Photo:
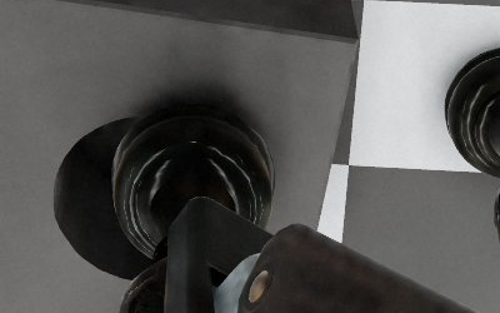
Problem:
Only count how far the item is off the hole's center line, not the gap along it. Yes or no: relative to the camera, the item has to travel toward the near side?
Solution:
No

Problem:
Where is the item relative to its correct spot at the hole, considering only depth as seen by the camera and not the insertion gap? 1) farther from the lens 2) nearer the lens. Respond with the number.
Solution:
2

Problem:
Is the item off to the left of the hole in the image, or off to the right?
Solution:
It's off to the right.

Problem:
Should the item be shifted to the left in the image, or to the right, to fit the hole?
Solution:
It should be shifted to the left.

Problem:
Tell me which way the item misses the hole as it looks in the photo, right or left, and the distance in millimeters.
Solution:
Right, 8 millimeters
